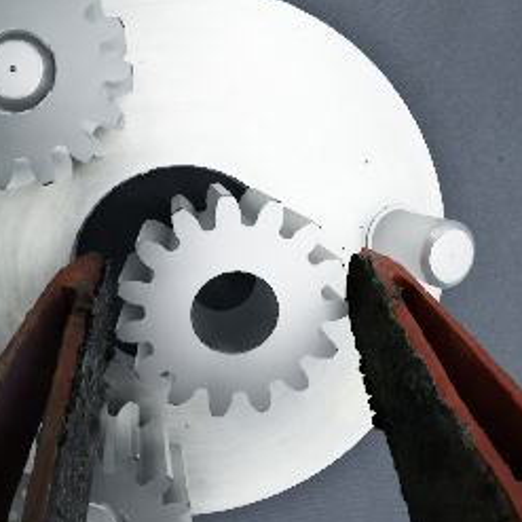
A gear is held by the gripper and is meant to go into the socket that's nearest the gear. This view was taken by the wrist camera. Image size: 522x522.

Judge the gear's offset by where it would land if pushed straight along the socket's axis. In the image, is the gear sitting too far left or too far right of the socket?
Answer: Right

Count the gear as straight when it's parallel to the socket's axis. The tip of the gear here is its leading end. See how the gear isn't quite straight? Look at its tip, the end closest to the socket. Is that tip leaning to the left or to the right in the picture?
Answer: Right
